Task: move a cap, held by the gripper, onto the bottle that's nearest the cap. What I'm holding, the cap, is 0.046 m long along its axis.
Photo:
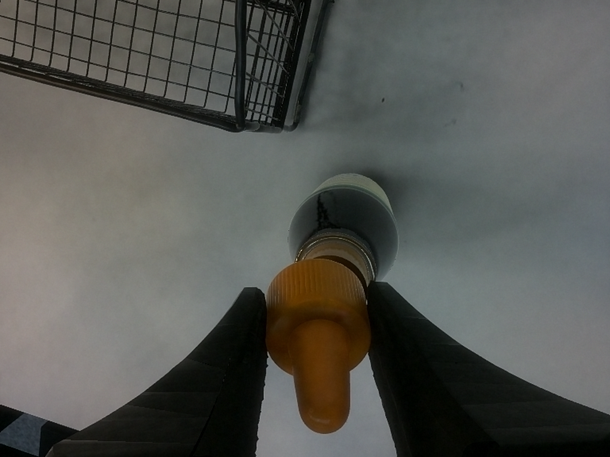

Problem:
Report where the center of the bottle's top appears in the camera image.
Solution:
(329, 290)

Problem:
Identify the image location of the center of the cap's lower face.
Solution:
(315, 300)

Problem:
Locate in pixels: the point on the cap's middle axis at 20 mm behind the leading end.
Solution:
(318, 343)

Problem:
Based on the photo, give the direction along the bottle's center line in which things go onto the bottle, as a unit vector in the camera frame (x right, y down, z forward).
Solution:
[0.15, -0.21, 0.96]

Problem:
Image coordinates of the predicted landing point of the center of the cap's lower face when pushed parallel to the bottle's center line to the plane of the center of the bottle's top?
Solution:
(318, 291)

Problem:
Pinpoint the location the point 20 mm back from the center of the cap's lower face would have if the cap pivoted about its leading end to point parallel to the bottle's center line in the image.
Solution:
(305, 328)

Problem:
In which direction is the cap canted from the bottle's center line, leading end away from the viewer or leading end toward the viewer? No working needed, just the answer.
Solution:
toward

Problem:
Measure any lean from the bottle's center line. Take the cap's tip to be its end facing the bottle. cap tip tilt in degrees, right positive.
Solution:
-13

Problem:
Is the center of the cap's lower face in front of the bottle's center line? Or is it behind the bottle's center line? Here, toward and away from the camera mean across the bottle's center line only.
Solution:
behind

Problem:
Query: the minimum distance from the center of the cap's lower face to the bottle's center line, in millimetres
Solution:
4.0
